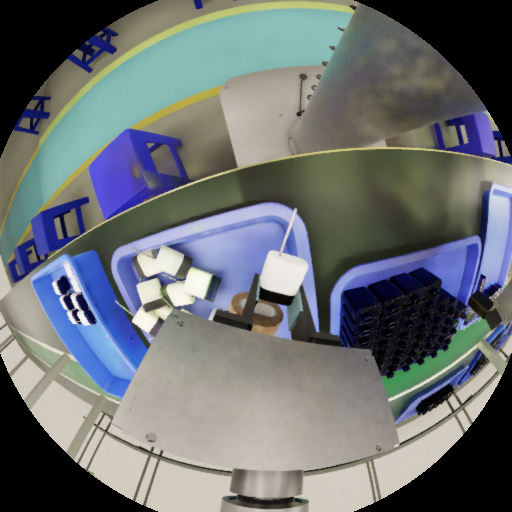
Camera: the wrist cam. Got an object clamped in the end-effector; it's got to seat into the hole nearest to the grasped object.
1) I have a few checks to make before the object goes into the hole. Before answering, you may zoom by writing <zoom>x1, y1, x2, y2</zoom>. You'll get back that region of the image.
<zoom>180, 170, 400, 390</zoom>
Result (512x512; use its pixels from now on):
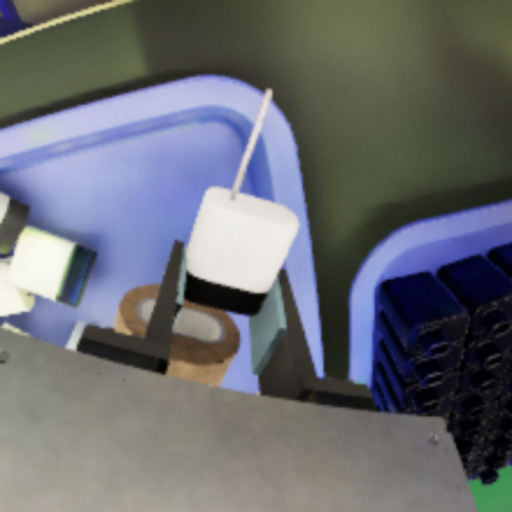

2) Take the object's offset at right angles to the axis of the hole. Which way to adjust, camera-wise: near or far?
Far.

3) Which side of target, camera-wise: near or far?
Near.

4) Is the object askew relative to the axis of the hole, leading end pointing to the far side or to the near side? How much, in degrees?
Far side, 6 deg

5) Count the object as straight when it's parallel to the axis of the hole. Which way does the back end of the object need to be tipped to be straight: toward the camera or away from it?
The back end needs to be tipped away from the camera.

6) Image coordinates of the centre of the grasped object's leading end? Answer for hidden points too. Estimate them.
(218, 296)

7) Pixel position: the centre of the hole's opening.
(181, 320)

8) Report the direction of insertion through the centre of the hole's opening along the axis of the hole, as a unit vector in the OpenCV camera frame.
[-0.30, 0.89, 0.33]

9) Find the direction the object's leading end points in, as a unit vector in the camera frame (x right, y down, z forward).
[-0.26, 0.87, 0.42]

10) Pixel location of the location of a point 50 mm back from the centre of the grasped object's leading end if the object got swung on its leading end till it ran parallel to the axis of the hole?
(260, 195)

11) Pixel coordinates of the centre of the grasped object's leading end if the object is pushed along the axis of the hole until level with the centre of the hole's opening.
(199, 339)
